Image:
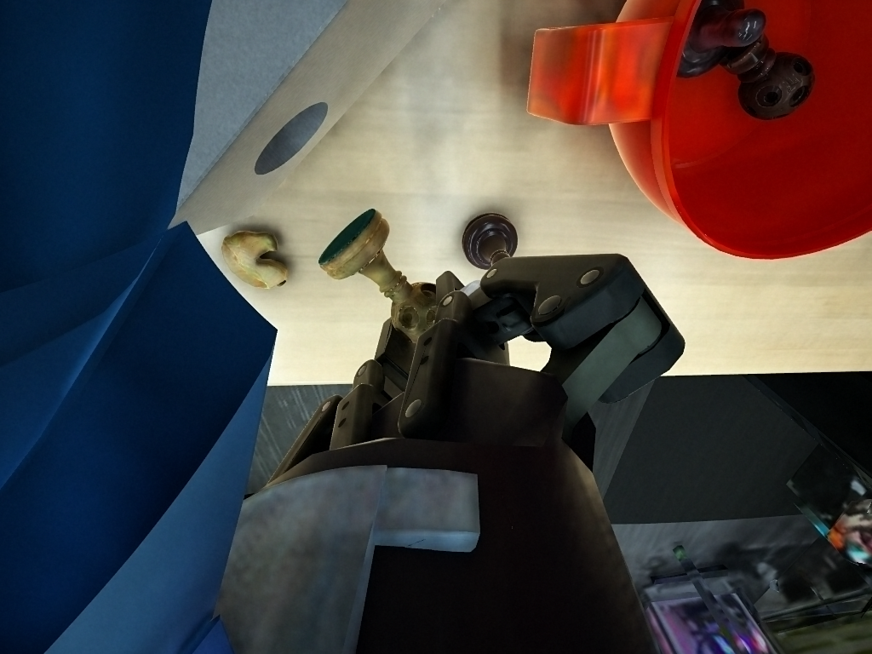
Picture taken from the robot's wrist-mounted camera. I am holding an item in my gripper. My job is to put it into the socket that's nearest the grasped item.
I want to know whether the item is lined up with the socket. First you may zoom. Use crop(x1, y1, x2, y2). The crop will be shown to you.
crop(150, 0, 530, 380)
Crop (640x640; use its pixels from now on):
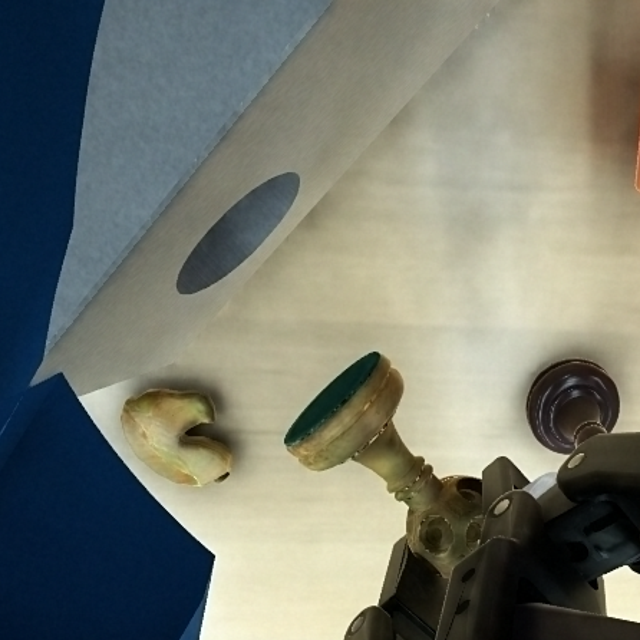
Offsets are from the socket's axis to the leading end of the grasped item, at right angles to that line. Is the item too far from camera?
Yes
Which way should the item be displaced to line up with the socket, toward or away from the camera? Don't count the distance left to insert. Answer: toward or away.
toward
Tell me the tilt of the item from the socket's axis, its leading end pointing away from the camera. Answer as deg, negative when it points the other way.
-10.5
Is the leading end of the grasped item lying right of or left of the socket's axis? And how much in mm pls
Left, 10 mm
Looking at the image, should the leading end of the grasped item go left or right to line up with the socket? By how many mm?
Right, 10 mm
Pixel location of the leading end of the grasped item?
[329, 396]
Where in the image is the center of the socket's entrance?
[240, 235]
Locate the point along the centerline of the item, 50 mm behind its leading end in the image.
[469, 540]
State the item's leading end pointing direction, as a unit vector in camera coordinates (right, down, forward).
[-0.63, -0.65, -0.43]
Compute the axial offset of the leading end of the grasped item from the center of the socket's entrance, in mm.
34 mm
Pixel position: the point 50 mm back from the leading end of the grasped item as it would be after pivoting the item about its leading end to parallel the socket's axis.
[476, 550]
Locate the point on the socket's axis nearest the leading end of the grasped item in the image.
[360, 364]
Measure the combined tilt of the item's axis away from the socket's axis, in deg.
10.5°
